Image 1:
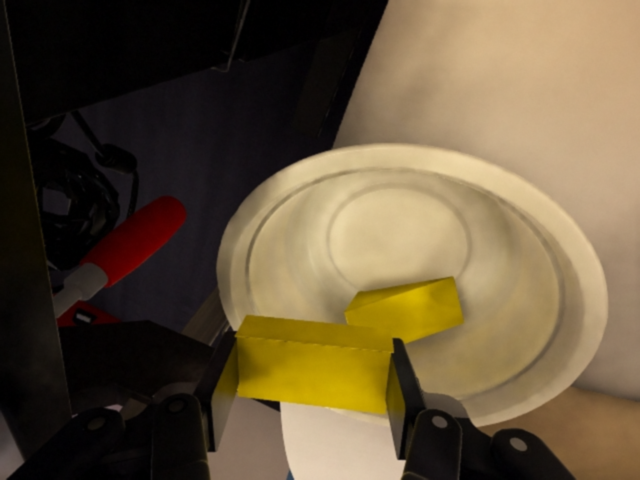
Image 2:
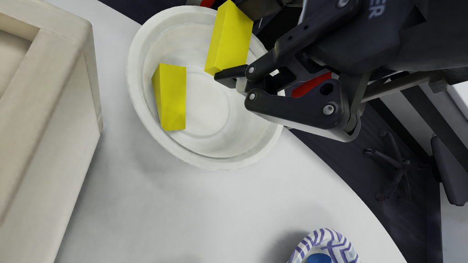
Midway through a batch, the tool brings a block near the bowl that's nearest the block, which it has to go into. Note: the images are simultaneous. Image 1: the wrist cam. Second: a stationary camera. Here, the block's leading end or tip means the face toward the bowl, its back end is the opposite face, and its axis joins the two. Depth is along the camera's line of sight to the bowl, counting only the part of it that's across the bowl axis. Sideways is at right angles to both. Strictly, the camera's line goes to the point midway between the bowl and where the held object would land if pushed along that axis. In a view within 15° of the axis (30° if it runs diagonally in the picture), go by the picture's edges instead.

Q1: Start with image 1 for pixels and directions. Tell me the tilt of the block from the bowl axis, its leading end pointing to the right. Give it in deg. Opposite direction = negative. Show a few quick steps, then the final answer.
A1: Leading end at [316, 351]
10 mm back along its center line: [313, 367]
If it were straight, that would be at [309, 371]
The difference has a component of 2.8 px to the right
At about 2.52 px/mm, that's 2.8 / 2.52 = 1.1 mm
Its back end leans asin(1.1 / 10) = 6° that way, so its leading end points to the left
So: -6

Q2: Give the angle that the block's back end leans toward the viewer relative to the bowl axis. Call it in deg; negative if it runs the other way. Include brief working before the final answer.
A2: Leading end at [316, 351]
10 mm back along its center line: [313, 367]
If it were straight, that would be at [309, 371]
The difference has a component of 3.6 px toward the viewer
At about 1.52 px/mm, that's 3.6 / 1.52 = 2.4 mm
Its back end leans asin(2.4 / 10) = 14° that way, so its leading end points away from the viewer
So: 14

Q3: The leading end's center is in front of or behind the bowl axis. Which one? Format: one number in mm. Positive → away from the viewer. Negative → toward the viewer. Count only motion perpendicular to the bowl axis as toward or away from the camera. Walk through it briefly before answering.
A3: Image 1: leading end at [316, 351], bowl at [384, 325]
Image 2: leading end at [224, 47], bowl at [222, 84]
Let g be the gap along the axis, d the offset away from image 1's camera, and s the offset to the right in image 1
s ≈ -25.4 mm
In image 1 it looks 15.5 mm out along the axis: 0.73 g + 0.68 d + 0.08 s = 15.5
In image 2 it looks 21.2 mm out along the axis: 0.61 g - 0.39 d - 0.69 s = 21.2
Solving: g = 13.3 mm, d = 11.5 mm
So: 11.5

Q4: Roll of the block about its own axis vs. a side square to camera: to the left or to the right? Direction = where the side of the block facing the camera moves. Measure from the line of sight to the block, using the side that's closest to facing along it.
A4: left

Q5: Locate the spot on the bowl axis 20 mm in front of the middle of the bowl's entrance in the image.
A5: [379, 364]

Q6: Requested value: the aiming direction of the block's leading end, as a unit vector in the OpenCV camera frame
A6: [0.11, -0.35, 0.93]

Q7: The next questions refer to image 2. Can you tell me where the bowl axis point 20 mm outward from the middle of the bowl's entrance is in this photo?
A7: [234, 74]

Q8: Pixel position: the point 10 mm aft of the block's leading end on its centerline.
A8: [232, 43]

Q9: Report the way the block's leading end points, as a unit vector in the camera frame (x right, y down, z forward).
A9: [-0.67, 0.02, 0.74]

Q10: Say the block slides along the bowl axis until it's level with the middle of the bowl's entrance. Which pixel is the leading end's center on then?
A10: [217, 55]

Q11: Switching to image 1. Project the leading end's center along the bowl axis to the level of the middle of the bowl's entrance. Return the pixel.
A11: [323, 327]
